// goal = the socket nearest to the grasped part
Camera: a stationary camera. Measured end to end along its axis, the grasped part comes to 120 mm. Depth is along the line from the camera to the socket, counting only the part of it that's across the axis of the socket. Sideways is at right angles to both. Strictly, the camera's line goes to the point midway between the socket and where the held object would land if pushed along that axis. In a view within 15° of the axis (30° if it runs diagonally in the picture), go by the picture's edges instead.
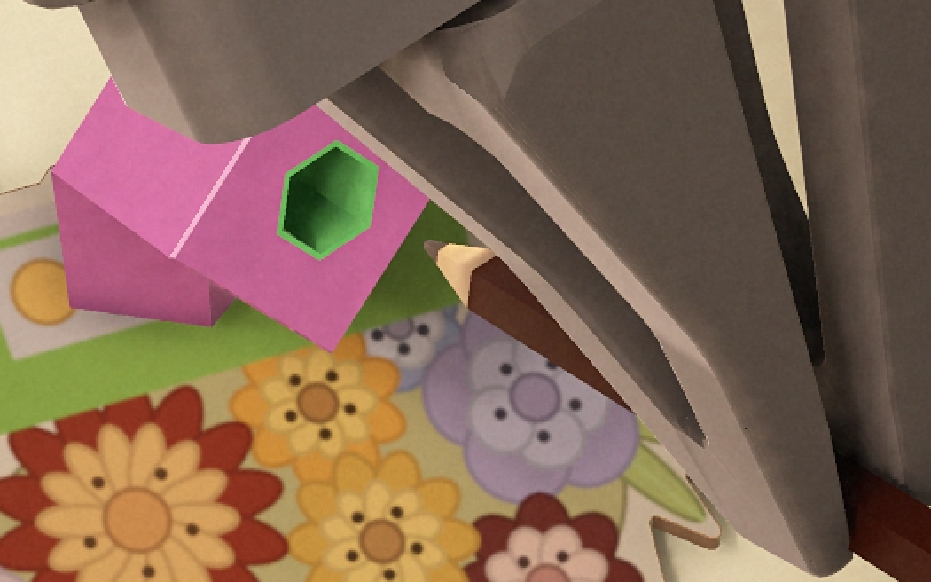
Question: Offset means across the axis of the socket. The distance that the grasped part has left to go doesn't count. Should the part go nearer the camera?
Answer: No
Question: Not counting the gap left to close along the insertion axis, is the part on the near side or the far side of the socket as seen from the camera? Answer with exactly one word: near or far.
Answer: near
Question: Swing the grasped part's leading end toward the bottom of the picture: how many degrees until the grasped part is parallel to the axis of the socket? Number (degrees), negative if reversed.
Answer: -1
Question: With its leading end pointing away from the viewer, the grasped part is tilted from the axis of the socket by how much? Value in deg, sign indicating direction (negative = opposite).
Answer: +1
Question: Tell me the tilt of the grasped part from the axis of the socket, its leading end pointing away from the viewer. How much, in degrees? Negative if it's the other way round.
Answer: +1
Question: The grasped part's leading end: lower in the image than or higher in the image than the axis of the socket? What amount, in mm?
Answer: 2 mm higher
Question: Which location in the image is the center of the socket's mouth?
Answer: (328, 200)
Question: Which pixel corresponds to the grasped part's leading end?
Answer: (426, 243)
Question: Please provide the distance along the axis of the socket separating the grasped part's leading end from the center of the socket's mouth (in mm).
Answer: 25
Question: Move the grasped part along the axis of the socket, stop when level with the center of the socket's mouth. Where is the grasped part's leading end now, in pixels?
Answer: (308, 167)
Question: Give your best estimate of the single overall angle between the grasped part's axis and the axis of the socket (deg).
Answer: 2
